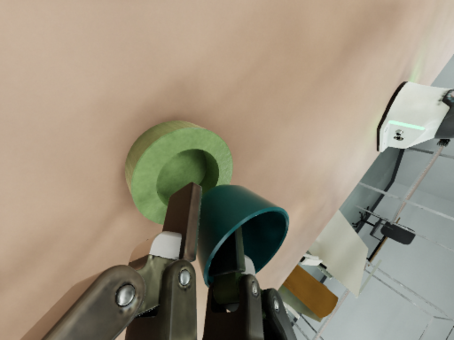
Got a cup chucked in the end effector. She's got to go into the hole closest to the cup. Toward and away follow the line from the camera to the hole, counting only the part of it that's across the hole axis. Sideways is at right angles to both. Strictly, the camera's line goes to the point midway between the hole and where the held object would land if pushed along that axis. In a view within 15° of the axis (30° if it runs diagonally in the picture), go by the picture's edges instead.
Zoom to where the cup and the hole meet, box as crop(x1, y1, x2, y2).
crop(130, 90, 310, 270)
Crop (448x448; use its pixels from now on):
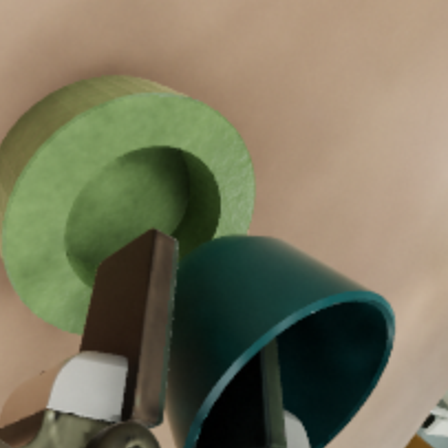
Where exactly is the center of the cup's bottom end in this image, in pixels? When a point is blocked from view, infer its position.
[217, 293]
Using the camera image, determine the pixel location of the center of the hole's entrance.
[151, 225]
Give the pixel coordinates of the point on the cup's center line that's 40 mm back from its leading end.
[292, 386]
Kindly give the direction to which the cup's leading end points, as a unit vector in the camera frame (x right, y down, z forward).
[-0.52, -0.43, 0.74]
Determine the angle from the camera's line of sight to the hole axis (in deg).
37°
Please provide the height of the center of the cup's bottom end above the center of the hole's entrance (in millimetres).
34.1 mm
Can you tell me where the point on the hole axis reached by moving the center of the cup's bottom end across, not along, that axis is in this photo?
[198, 273]
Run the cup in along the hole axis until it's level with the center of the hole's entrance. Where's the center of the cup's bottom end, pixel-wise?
[169, 244]
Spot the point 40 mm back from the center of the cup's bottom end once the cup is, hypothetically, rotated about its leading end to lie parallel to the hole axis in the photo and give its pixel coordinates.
[301, 377]
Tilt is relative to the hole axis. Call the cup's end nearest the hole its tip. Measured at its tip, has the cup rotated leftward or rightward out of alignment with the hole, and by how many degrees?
Rightward, 5°
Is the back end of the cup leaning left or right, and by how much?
Left, 5°
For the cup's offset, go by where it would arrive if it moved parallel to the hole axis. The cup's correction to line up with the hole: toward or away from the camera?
Toward
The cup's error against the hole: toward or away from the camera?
Away
